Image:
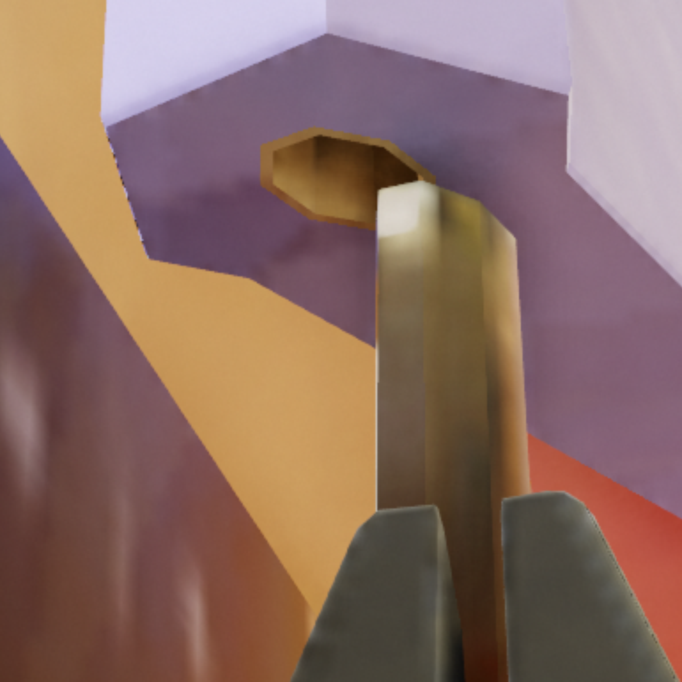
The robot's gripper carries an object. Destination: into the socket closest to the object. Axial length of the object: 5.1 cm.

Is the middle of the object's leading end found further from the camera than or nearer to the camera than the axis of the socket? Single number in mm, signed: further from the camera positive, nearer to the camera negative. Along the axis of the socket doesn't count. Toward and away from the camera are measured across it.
0.0
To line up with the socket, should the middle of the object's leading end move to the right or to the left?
Left
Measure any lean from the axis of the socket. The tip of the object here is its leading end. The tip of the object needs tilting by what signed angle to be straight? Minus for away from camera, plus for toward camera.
+7.5°
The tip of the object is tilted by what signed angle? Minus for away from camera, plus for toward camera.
-7.5°
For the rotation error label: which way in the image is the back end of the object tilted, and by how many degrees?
Left, 2.0°
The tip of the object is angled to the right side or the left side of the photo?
It is angled to the right side.
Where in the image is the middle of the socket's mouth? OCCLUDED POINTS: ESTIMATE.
(348, 181)
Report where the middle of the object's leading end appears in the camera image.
(445, 222)
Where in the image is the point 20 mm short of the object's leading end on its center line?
(454, 555)
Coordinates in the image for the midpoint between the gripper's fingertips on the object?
(485, 594)
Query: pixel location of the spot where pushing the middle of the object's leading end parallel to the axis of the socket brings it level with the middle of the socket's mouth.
(442, 176)
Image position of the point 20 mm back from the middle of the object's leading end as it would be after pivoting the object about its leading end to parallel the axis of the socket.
(469, 578)
